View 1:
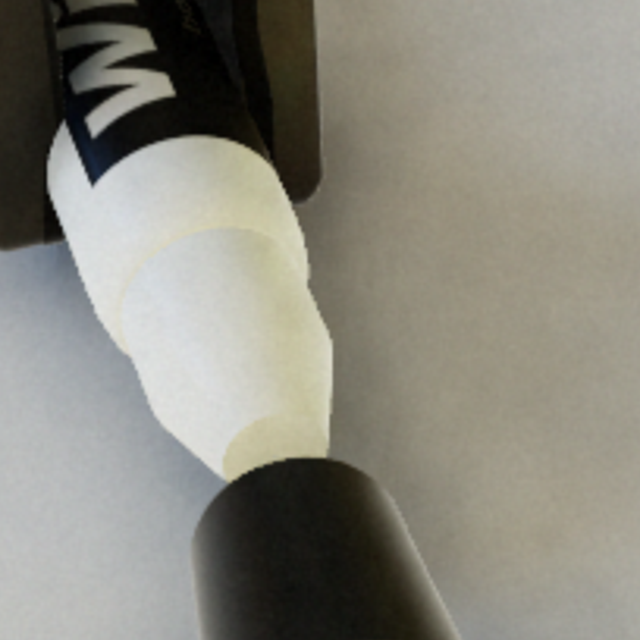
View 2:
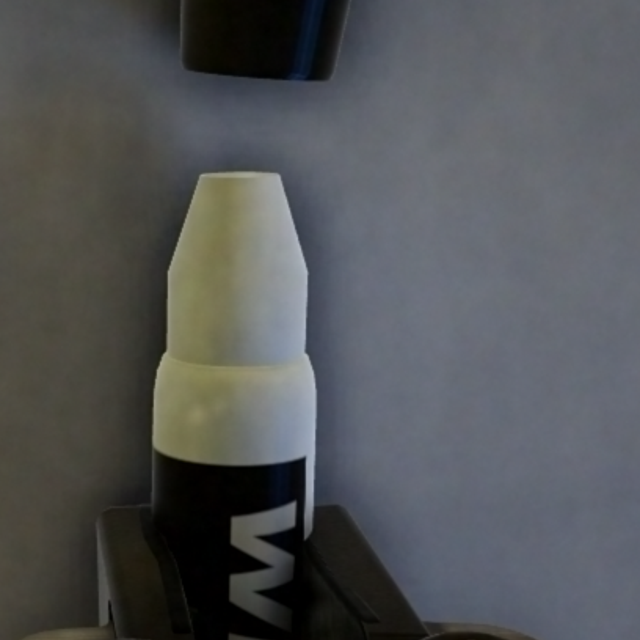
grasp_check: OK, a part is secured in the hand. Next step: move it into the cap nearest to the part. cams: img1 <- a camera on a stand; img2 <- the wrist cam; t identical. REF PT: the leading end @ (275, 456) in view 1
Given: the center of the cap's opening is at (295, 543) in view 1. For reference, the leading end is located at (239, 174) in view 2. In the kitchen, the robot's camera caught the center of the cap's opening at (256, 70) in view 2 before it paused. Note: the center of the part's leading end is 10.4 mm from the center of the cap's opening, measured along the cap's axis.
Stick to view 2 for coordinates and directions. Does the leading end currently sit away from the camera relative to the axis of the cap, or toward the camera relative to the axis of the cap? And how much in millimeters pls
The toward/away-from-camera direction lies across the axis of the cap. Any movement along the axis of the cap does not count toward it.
Toward, 0.1 mm
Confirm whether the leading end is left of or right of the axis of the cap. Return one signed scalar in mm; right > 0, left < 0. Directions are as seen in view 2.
-0.4
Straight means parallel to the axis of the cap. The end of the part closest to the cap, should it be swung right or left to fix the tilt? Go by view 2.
It should be swung right.
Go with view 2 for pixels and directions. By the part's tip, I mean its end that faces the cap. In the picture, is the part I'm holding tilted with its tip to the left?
Yes
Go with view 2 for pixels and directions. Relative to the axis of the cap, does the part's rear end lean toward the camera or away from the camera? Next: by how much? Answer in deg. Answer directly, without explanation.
Toward, 3°
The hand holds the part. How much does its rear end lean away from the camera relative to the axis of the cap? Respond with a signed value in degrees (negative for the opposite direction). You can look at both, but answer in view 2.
-3
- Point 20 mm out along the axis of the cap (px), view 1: (248, 382)
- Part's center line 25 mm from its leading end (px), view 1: (192, 254)
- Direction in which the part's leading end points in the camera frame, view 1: [0.27, 0.67, -0.69]
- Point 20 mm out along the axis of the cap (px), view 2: (231, 267)
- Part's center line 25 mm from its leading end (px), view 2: (233, 412)
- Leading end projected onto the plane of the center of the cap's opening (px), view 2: (252, 70)
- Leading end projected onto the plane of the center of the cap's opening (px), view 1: (300, 541)
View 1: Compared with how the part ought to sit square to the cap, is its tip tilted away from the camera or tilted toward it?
Away from the camera
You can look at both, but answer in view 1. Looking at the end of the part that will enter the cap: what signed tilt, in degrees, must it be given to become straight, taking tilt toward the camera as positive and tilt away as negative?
5°
